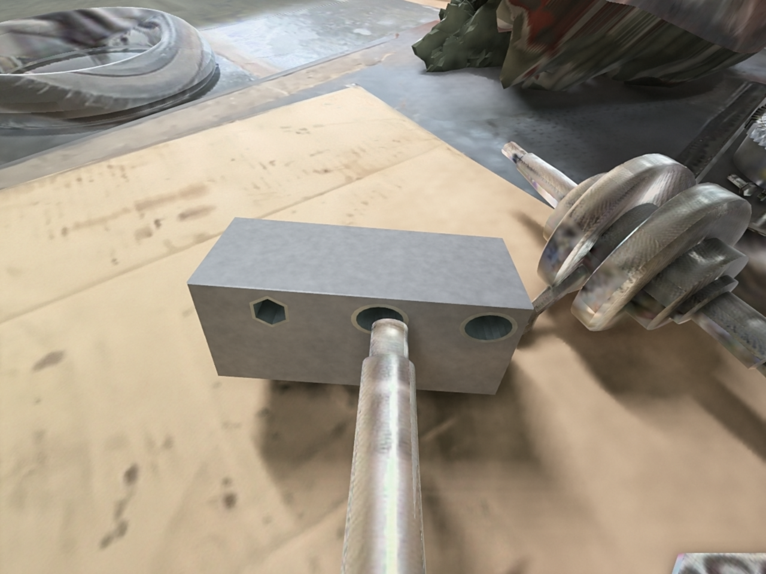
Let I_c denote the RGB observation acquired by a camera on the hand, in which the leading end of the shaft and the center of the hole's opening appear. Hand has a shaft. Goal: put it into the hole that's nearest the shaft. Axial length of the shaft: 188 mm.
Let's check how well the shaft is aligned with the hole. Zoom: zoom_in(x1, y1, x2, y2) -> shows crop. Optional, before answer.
zoom_in(250, 230, 550, 530)
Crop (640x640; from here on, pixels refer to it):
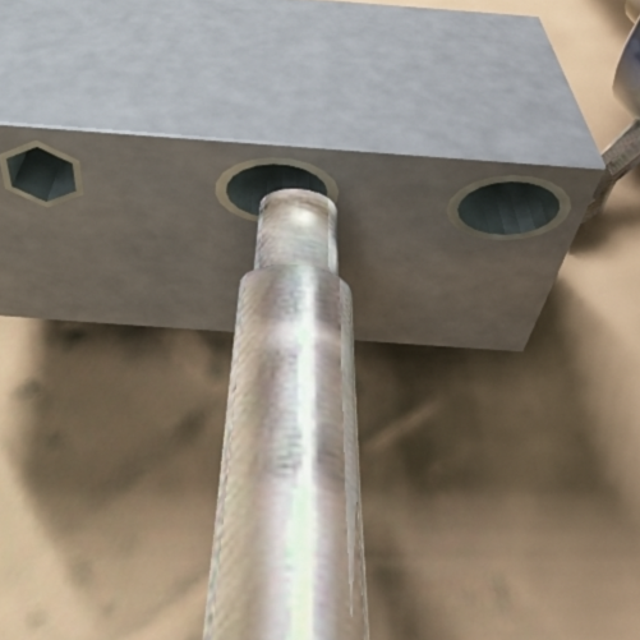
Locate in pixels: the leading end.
[298, 207]
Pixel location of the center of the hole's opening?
[276, 192]
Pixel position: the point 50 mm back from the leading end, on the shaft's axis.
[287, 535]
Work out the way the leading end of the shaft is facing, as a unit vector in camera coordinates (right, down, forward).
[0.04, -0.65, 0.76]
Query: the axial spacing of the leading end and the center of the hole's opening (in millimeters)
5.8 mm
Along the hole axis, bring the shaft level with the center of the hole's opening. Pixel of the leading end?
[298, 183]
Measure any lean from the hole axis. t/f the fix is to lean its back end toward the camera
true
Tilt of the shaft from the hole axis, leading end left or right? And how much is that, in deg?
Right, 0.6°
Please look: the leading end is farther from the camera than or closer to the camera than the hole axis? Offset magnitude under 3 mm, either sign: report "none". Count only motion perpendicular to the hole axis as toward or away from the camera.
none
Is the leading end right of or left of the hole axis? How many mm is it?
Right, 3.6 mm
